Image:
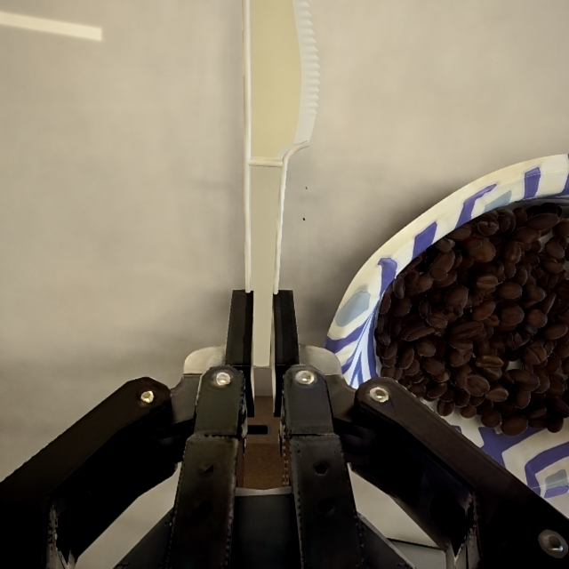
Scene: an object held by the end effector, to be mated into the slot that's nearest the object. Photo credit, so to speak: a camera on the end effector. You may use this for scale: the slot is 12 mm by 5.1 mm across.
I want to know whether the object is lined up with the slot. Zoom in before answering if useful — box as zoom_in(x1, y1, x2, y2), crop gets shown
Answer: zoom_in(140, 250, 390, 500)
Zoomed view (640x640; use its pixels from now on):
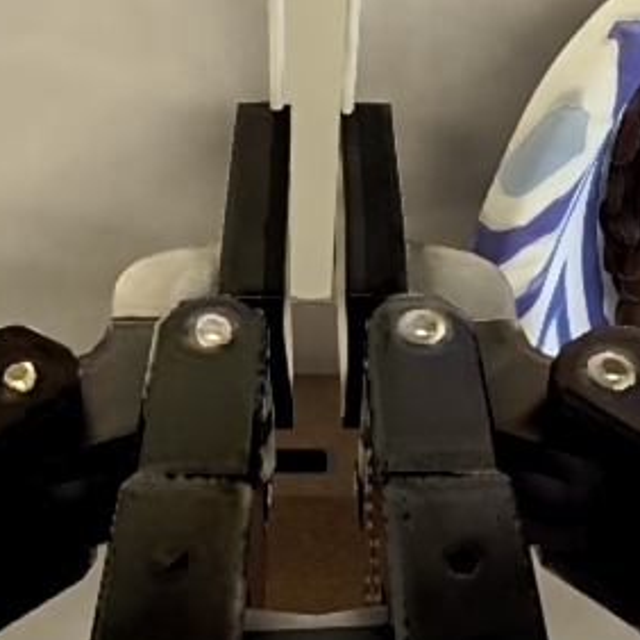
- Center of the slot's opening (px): [290, 460]
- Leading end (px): [308, 302]
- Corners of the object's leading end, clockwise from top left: [275, 292], [342, 297], [341, 312], [273, 307]
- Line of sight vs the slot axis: 44.8 degrees
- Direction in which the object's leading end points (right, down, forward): [-0.04, 0.79, 0.61]
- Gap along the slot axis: 35.0 mm
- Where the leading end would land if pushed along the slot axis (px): [299, 478]
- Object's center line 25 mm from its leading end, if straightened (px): [315, 155]
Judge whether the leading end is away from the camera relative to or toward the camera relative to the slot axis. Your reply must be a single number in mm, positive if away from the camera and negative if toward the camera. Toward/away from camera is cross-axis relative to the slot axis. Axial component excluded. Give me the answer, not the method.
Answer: -3.8
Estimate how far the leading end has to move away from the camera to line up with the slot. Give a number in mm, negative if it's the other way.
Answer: +3.8
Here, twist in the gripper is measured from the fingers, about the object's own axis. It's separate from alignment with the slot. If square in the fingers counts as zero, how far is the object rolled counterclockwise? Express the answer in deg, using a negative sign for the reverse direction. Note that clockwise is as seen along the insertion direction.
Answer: -5.6
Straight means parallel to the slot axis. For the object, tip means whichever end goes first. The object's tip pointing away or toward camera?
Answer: away
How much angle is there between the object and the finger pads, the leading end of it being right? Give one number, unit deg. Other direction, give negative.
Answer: -0.2
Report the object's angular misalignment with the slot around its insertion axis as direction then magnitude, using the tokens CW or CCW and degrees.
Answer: CW 5.9
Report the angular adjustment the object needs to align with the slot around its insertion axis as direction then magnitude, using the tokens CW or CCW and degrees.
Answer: CCW 5.9
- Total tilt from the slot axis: 8.0 degrees
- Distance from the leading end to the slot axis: 4.1 mm
